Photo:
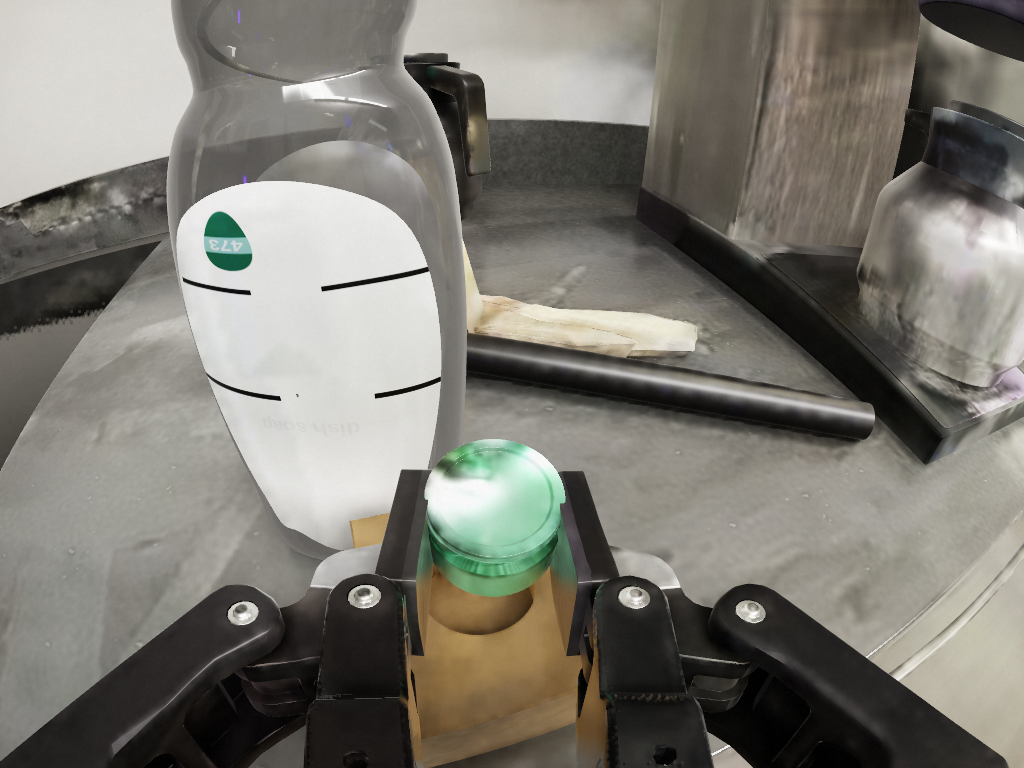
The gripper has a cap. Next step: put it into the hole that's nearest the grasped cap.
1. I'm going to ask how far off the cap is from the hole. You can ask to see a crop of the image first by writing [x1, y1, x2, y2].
[330, 480, 590, 740]
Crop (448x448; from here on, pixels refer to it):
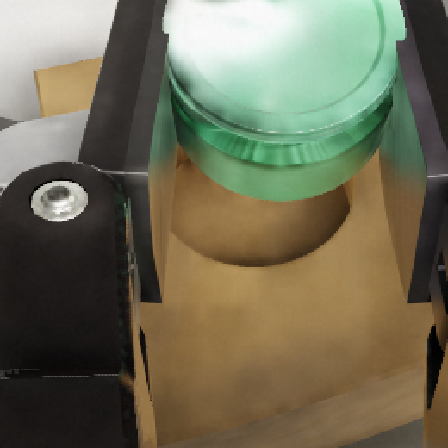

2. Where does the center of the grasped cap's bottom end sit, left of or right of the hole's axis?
right

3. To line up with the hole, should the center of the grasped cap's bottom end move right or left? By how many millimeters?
left, 3.8 mm

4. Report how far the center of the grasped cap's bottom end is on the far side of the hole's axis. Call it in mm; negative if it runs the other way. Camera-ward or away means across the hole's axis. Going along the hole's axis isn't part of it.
-2.5

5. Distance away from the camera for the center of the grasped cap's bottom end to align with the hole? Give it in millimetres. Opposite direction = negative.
2.5

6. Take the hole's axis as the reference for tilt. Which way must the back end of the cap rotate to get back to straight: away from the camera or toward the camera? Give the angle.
Away from the camera, 10°

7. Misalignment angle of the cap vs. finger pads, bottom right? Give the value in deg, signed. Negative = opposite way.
0

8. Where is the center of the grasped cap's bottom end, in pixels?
[279, 99]

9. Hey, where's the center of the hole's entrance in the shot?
[253, 177]

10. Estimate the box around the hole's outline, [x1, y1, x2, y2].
[152, 97, 355, 267]

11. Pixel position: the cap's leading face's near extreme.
[280, 202]

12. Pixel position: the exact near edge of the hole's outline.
[253, 267]

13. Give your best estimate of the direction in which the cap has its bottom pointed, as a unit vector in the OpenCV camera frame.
[-0.05, 0.70, 0.71]

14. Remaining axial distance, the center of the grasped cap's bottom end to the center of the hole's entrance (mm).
24.6 mm

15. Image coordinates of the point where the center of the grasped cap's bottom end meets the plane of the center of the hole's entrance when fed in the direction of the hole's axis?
[277, 190]
